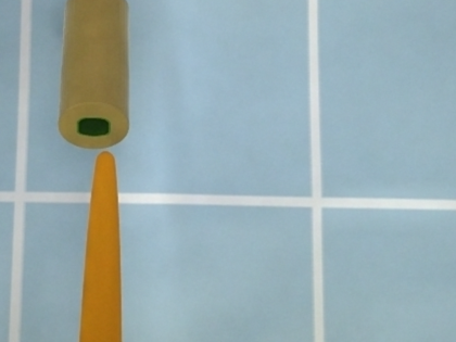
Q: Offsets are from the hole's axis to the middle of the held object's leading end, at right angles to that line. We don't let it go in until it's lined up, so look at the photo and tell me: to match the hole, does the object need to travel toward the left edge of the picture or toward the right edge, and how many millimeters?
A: Toward the left edge, 2.8 mm

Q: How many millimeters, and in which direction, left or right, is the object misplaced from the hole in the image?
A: 2.8 mm, right

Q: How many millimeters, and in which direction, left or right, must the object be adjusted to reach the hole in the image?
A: 2.8 mm, left

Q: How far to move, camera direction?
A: 2.1 mm away from the camera.
